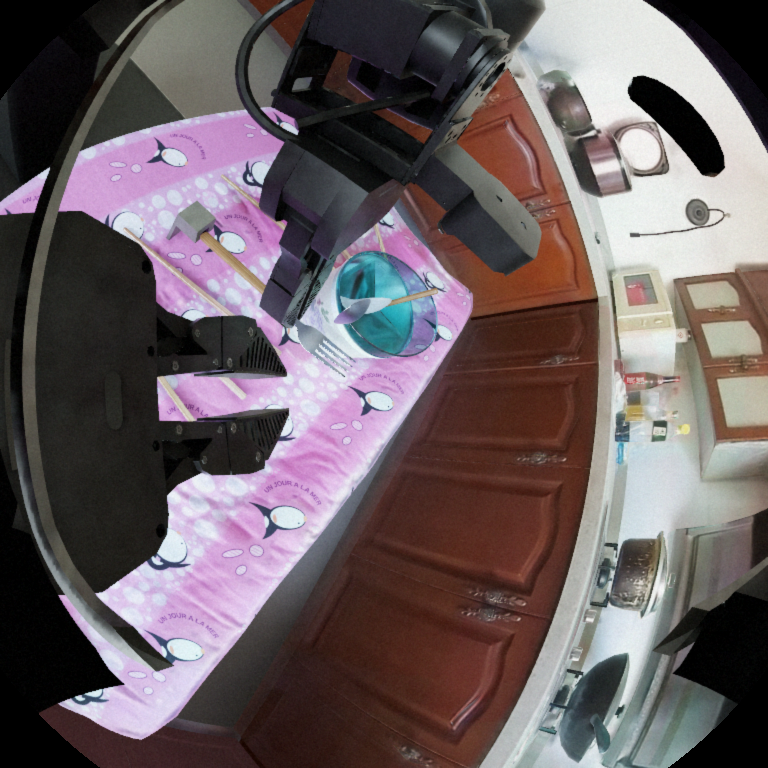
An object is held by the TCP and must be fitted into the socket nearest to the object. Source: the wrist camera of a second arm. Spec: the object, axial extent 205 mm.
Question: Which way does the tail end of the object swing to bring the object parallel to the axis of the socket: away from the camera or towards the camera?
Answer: Away

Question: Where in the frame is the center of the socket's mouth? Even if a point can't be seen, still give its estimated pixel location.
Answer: (204, 232)

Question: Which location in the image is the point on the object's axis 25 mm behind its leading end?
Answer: (218, 249)

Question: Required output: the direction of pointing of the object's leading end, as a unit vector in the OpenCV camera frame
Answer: [-0.71, -0.65, -0.26]

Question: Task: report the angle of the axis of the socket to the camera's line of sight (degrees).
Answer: 71

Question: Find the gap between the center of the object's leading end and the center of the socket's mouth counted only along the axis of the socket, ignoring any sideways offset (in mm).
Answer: 0.5

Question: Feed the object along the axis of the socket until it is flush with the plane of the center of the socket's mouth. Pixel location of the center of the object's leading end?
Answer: (202, 234)
